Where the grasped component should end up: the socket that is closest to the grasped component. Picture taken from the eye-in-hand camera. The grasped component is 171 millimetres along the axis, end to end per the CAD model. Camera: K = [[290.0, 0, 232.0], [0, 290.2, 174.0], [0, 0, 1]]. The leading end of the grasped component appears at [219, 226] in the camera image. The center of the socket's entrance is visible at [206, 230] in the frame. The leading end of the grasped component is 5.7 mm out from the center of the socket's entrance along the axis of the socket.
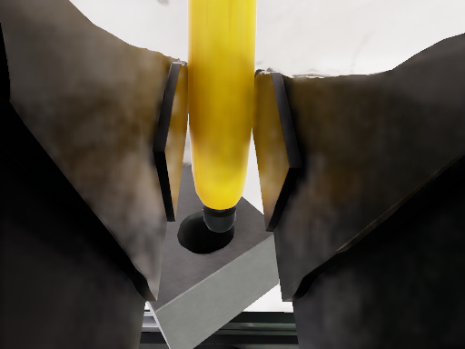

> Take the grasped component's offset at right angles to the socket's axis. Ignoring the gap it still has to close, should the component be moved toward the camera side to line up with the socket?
No
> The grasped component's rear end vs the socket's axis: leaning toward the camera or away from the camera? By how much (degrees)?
7° away
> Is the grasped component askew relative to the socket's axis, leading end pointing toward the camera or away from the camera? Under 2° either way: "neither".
Toward
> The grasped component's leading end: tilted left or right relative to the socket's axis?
Left
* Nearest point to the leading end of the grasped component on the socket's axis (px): [204, 220]
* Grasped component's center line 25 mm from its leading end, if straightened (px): [213, 174]
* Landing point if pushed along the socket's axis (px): [220, 235]
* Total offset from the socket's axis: 6.9 mm
